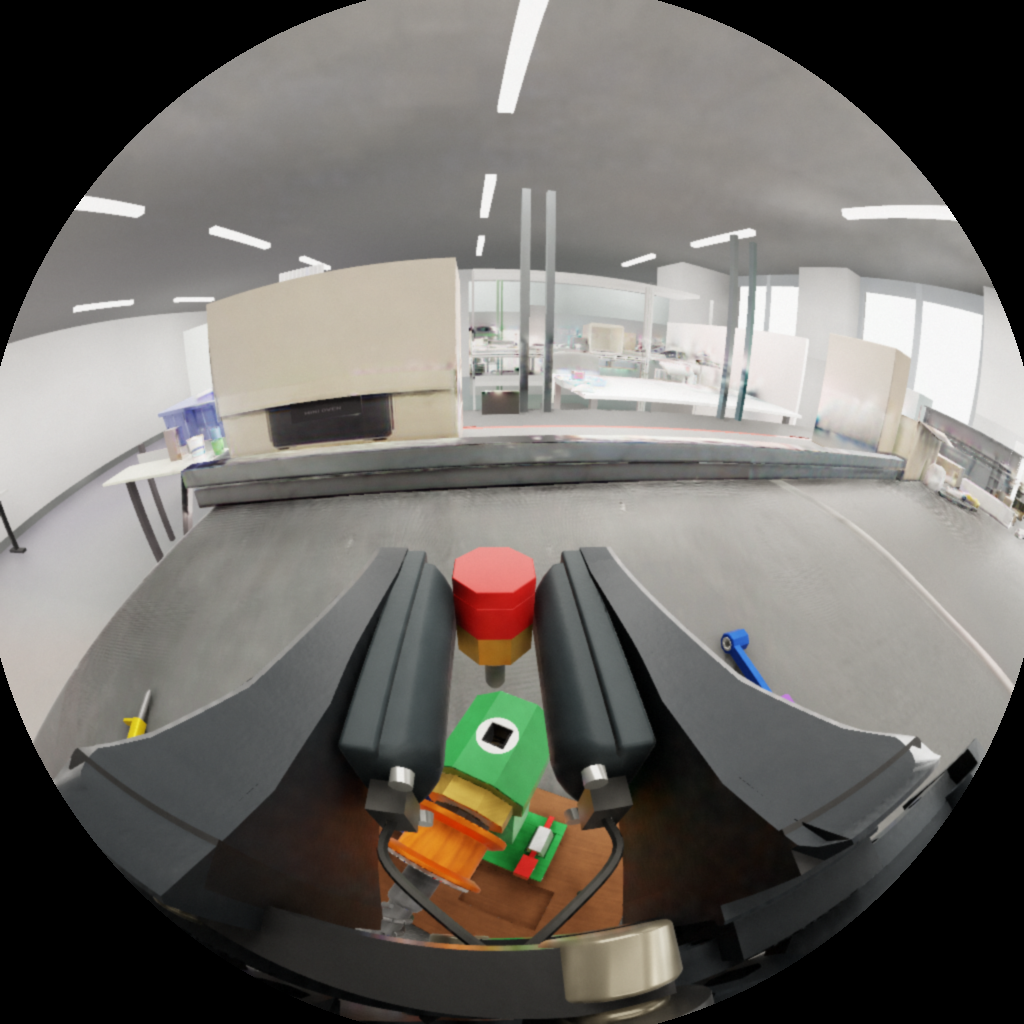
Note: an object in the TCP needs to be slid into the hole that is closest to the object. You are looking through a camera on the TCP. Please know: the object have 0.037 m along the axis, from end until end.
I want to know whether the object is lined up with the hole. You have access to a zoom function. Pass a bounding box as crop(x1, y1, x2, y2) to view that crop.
crop(370, 570, 590, 790)
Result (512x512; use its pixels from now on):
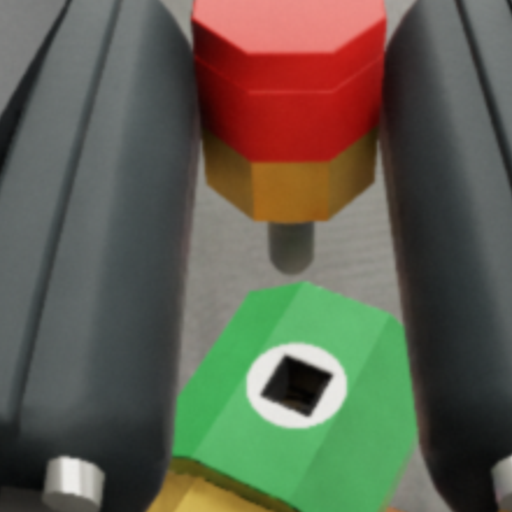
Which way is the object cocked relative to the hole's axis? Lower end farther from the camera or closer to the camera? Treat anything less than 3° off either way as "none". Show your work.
If it were straight, the object would be seen about 35° from end-on
It's seen about 37° from end-on
Its upper end leans 37 - 35 = 2° farther from the camera, so its lower end points closer to the camera
Answer: none
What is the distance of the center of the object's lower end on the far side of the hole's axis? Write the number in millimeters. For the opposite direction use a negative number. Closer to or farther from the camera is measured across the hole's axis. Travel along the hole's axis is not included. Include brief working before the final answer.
Lower end at (291,264), hole at (296,384)
Gap along the axis ≈ 24.6 mm
Pushed straight in, it lands at (296,366)
Its miss has a component of 18.6 px farther from the camera
Scale that way ≈ 6.4 px/mm
Offset = 18.6 / 6.4 = 2.9 mm
Answer: 2.9
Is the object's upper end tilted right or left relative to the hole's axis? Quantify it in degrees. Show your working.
Lower end at (291,264)
30 mm back along its center line: (289,58)
If it were straight, that would be at (284,68)
The difference has a component of 5.0 px right
At about 11.35 px/mm, that's 5.0 / 11.35 = 0.4 mm
Its upper end leans asin(0.4 / 30) = 1° that way, so its lower end points left
Answer: right, 1°
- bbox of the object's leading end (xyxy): [270, 249, 312, 280]
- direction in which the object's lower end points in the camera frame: [-0.02, 0.90, 0.43]
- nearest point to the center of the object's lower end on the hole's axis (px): (292,285)
